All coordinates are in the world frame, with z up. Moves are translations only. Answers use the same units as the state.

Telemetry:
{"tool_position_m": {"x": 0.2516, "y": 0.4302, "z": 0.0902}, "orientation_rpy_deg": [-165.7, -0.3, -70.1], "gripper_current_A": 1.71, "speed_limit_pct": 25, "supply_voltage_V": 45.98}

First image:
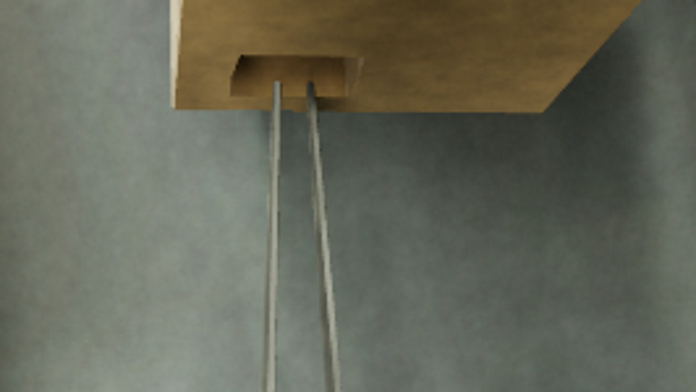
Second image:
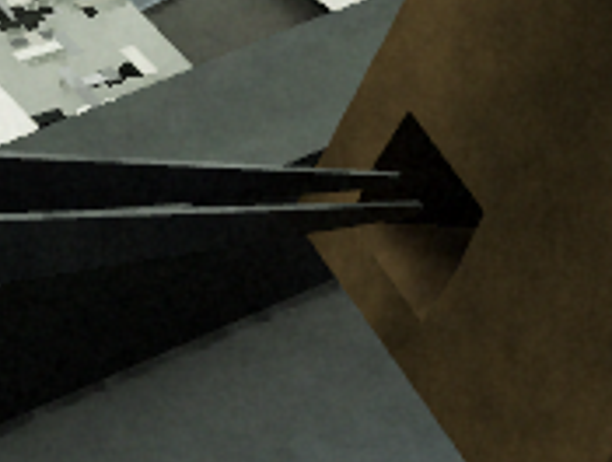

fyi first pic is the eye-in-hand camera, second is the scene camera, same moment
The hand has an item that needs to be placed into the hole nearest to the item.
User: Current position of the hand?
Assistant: {"x": 0.2516, "y": 0.4302, "z": 0.0902}
